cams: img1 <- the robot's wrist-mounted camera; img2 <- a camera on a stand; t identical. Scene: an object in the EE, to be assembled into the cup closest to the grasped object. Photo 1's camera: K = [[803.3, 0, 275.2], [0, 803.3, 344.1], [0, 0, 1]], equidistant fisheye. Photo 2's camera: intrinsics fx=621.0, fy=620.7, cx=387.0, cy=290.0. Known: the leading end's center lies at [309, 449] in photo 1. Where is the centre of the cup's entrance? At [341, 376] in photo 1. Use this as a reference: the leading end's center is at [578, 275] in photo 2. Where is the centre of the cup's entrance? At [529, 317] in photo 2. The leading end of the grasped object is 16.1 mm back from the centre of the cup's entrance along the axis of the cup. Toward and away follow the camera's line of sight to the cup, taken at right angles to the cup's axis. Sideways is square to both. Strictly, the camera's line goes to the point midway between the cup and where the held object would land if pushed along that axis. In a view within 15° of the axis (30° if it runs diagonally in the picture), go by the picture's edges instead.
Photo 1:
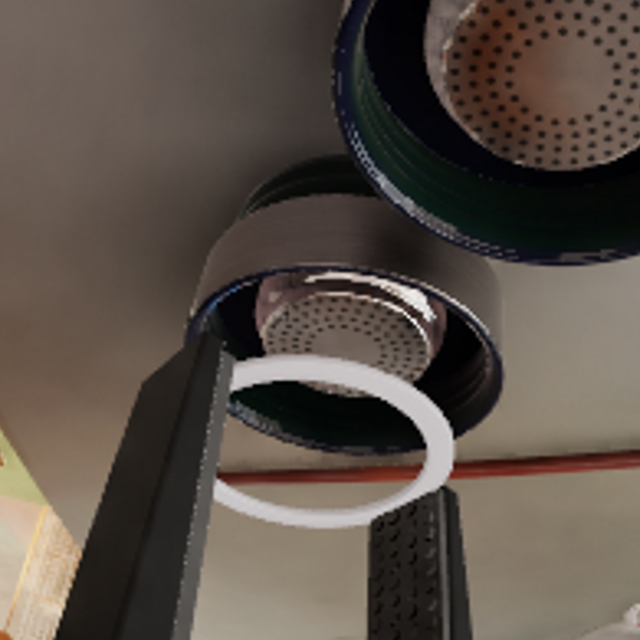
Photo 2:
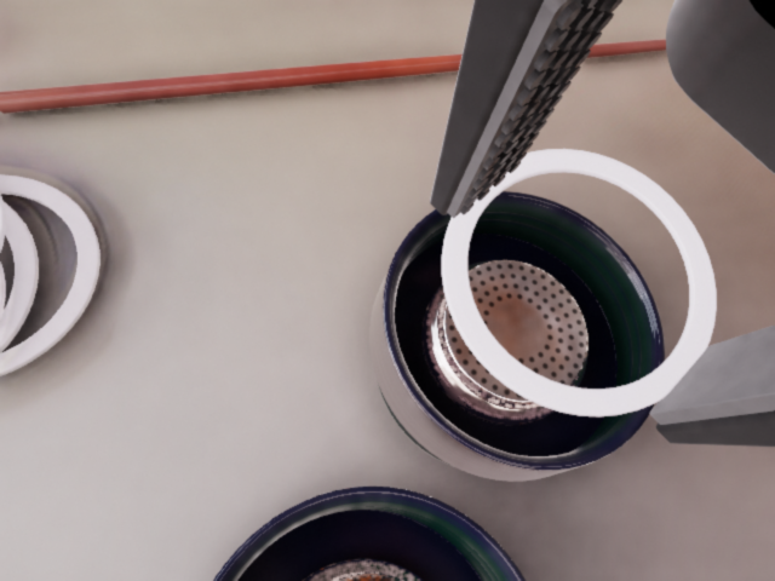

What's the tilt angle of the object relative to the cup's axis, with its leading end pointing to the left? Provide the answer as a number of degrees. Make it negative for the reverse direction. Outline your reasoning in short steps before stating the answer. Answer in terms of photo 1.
Leading end at [309, 449]
10 mm back along its center line: [305, 490]
If it were straight, that would be at [301, 492]
The difference has a component of 3.2 px to the right
At about 5.07 px/mm, that's 3.2 / 5.07 = 0.6 mm
Its back end leans asin(0.6 / 10) = 3° that way, so its leading end points to the left
So: 3
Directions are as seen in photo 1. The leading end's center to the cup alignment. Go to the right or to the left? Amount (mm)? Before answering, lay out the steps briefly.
Leading end at [309, 449], cup at [341, 376]
Gap along the axis ≈ 16.1 mm
Pushed straight in, it lands at [320, 384]
Its miss has a component of 19.8 px to the left
Scale that way ≈ 4.7 px/mm
Offset = 19.8 / 4.7 = 4.2 mm
So: Right, 4.2 mm
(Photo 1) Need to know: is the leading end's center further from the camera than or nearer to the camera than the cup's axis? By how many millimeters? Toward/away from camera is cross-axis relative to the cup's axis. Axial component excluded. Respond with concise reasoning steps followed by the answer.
Photo 1: leading end at [309, 449], cup at [341, 376]
Photo 2: leading end at [578, 275], cup at [529, 317]
Let g be the gap along the axis, d the offset away from photo 1's camera, and s the offset to the right in photo 1
s ≈ -4.2 mm
In photo 1 it looks 15.6 mm out along the axis: 0.83 g + 0.56 d + 0.01 s = 15.6
In photo 2 it looks 0.5 mm across the axis (down is positive): -0.64 d - 0.77 s = 0.5
Solving: g = 16.0 mm, d = 4.3 mm
So: Further, 4.3 mm
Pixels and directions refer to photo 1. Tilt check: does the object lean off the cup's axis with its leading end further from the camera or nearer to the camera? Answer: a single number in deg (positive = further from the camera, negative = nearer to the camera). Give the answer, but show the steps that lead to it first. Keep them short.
Leading end at [309, 449]
10 mm back along its center line: [305, 490]
If it were straight, that would be at [301, 492]
The difference has a component of 2.2 px nearer to the camera
At about 2.19 px/mm, that's 2.2 / 2.19 = 1.0 mm
Its back end leans asin(1.0 / 10) = 6° that way, so its leading end points further from the camera
So: 6
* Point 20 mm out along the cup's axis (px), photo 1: [328, 459]
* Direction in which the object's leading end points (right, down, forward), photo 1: [0.10, -0.74, 0.66]
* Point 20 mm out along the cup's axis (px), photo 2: [568, 281]
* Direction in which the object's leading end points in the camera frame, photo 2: [-0.11, 0.32, 0.94]
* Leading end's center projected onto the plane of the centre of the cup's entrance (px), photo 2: [546, 304]
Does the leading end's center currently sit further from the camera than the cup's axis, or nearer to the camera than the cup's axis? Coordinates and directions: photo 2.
Further
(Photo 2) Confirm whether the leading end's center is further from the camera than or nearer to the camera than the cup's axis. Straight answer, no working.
Further
